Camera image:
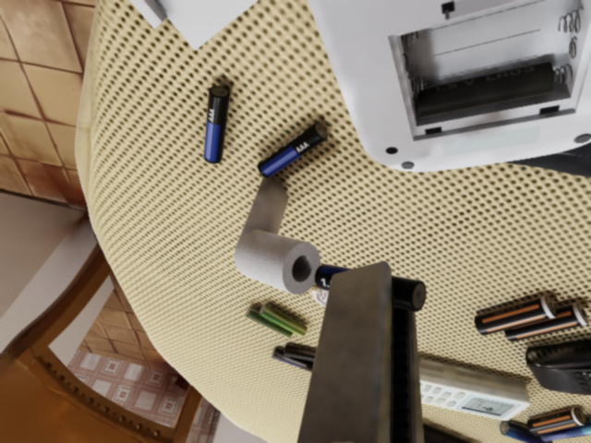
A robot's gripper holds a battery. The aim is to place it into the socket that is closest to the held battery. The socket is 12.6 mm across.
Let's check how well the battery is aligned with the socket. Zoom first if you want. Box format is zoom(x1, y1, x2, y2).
zoom(250, 230, 350, 330)
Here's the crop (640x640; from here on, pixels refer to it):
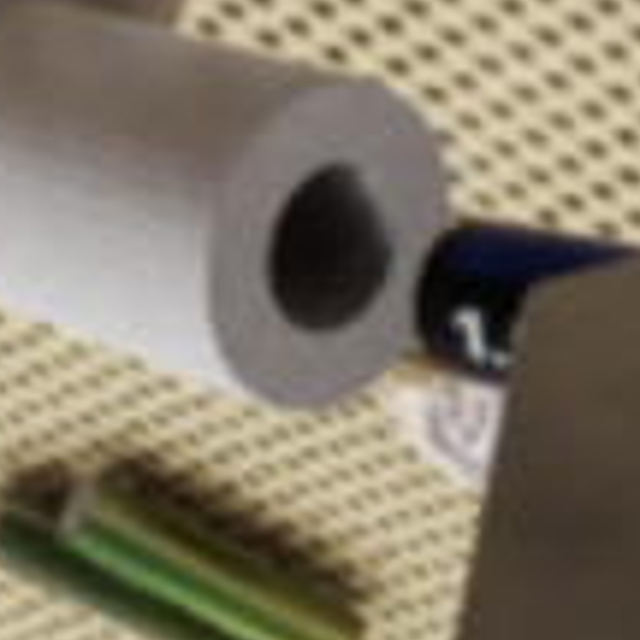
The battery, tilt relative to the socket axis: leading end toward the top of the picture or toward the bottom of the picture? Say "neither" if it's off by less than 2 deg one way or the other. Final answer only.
down
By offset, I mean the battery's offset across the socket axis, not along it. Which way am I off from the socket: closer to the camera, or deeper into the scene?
Closer to the camera.
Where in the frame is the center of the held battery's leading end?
(462, 296)
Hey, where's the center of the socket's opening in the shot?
(333, 247)
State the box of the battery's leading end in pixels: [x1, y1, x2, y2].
[406, 214, 517, 379]
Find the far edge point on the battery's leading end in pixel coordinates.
(514, 312)
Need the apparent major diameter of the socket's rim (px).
178 px
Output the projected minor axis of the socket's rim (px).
122 px
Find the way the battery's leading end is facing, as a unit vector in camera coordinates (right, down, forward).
[-0.70, -0.06, 0.71]
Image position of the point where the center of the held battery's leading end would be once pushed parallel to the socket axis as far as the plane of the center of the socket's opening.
(247, 228)
